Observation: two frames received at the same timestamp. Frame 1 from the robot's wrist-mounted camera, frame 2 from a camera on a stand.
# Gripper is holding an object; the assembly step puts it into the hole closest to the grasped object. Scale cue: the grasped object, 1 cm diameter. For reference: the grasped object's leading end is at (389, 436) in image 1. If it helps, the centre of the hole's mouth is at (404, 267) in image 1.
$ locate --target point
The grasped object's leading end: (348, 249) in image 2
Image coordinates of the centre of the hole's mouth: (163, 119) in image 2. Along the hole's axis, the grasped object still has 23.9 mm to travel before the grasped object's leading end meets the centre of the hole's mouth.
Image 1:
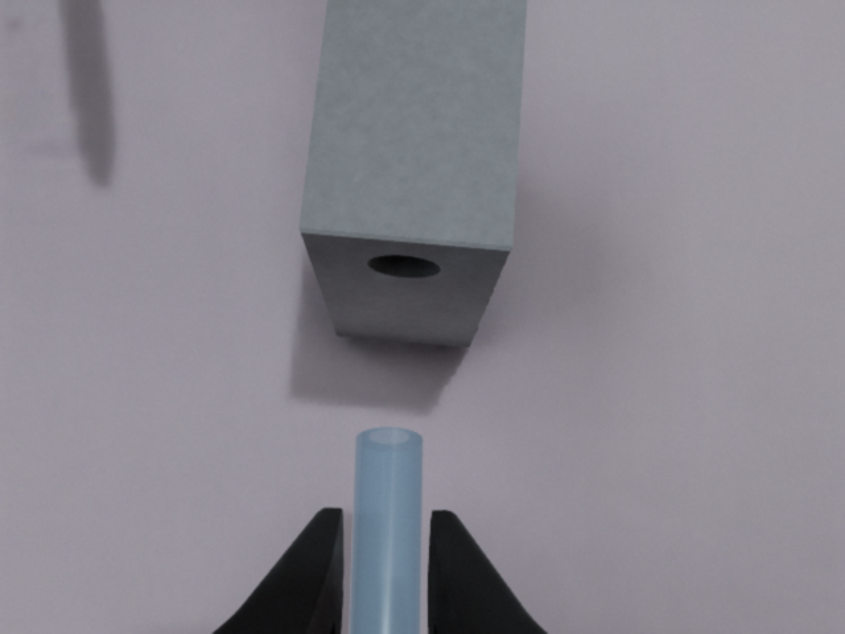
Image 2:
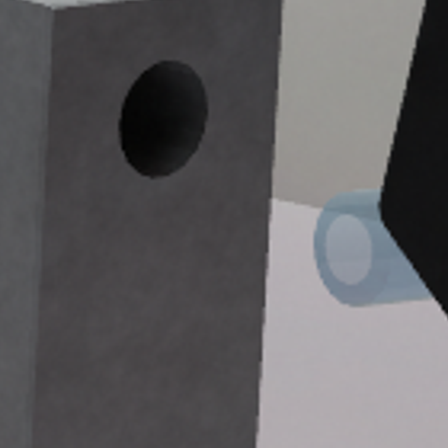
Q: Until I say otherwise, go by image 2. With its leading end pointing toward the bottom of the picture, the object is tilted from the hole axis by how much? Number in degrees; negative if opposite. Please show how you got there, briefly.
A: Leading end at (348, 249)
10 mm back along its center line: (437, 240)
If it were straight, that would be at (432, 274)
The difference has a component of 34.1 px toward the top of the picture
At about 11.94 px/mm, that's 34.1 / 11.94 = 2.9 mm
Its back end leans asin(2.9 / 10) = 17° that way, so its leading end points toward the bottom of the picture
So: 17

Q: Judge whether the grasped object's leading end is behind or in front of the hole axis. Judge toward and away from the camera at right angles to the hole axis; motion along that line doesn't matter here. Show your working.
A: Image 2: leading end at (348, 249), hole at (163, 119)
Image 1: leading end at (389, 436), hole at (404, 267)
Let g be the gap along the axis, d the offset away from image 2's camera, and s the offset downward in image 2
s ≈ 6.4 mm
In image 2 it looks 18.2 mm out along the axis: 0.7 g + 0.71 d - 0.01 s = 18.2
In image 1 it looks 0.1 mm across the axis (right is positive): 0.96 d - 0.29 s = 0.1
Solving: g = 24.0 mm, d = 2.0 mm
So: behind

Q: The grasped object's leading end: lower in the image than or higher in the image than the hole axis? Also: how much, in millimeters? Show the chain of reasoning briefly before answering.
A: Leading end at (348, 249), hole at (163, 119)
Gap along the axis ≈ 23.9 mm
Pushed straight in, it lands at (159, 193)
Its miss has a component of 72.4 px toward the bottom of the picture
Scale that way ≈ 11.28 px/mm
Offset = 72.4 / 11.28 = 6.4 mm
So: lower, 6.4 mm

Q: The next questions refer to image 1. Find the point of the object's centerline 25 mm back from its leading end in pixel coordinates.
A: (385, 616)

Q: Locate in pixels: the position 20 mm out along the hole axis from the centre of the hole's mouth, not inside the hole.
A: (391, 403)

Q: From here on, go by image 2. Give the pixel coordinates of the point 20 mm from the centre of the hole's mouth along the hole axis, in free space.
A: (321, 163)

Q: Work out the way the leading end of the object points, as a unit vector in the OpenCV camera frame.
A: [-0.70, 0.11, 0.70]

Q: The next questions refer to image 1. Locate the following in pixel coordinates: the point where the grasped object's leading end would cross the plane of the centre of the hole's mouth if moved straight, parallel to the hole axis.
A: (403, 279)

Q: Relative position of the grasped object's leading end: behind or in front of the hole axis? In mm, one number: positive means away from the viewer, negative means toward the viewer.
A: 6.7

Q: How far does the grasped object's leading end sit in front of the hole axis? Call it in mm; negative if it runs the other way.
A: -6.7

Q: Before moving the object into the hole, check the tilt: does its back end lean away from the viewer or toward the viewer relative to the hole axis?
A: toward

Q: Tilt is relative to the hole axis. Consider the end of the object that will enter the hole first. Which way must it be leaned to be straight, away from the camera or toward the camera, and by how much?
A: Toward the camera, 16°
